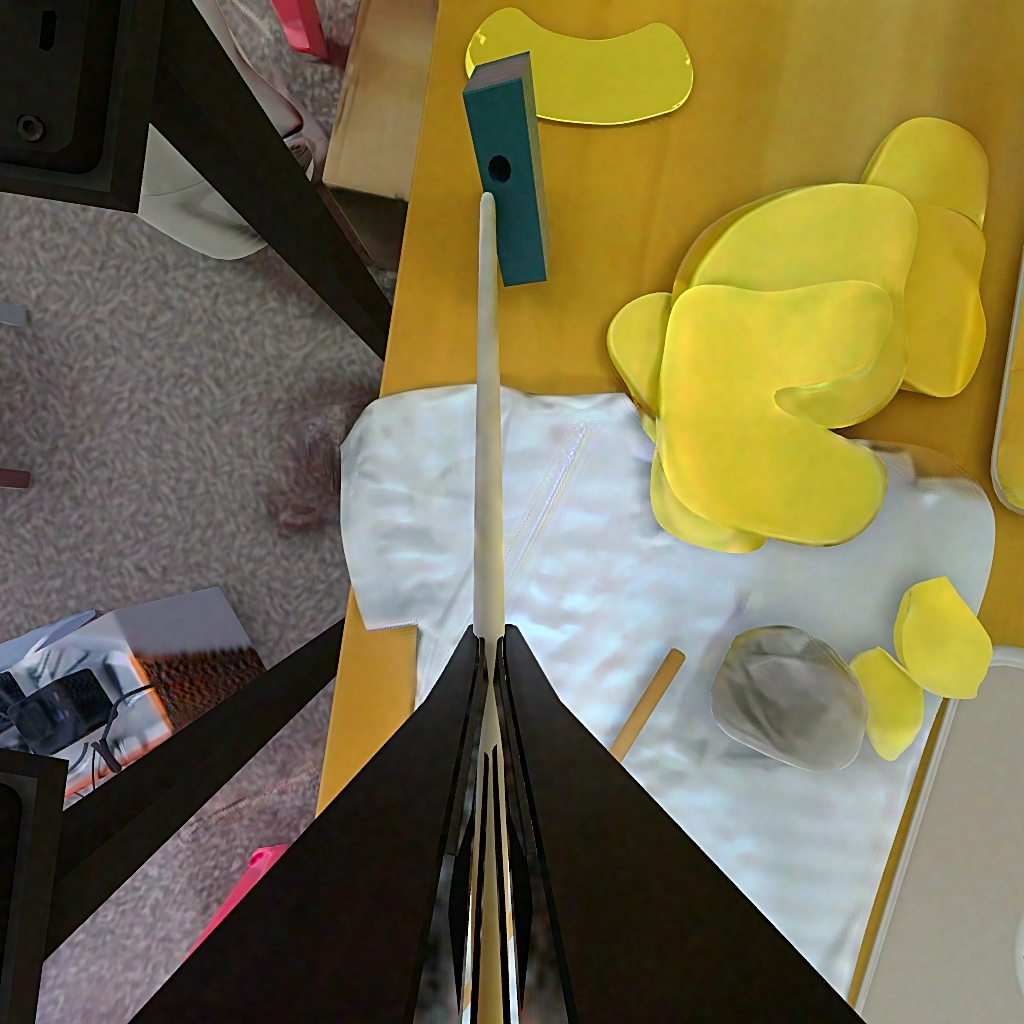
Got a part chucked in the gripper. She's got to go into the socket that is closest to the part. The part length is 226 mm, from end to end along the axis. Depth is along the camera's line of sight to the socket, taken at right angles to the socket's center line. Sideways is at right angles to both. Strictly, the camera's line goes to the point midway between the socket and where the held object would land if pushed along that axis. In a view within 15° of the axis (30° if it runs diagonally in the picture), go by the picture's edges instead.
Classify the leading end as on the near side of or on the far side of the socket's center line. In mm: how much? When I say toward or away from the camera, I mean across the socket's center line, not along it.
6 mm to the far side

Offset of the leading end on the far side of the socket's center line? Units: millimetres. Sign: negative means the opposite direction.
+6

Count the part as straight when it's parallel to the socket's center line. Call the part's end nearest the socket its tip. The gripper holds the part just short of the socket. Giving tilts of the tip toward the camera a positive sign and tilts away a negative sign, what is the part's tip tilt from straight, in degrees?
+11°

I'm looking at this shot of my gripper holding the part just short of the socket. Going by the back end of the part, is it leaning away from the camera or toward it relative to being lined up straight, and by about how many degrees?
Away from the camera, 11°
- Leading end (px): (487, 196)
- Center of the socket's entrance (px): (499, 169)
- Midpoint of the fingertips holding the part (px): (489, 646)
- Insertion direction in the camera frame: [0.10, -0.86, 0.50]
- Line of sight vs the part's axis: 35°
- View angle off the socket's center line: 20°
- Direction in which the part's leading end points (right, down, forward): [-0.02, -0.96, 0.27]
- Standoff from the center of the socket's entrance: 6 mm
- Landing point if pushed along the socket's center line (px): (490, 187)
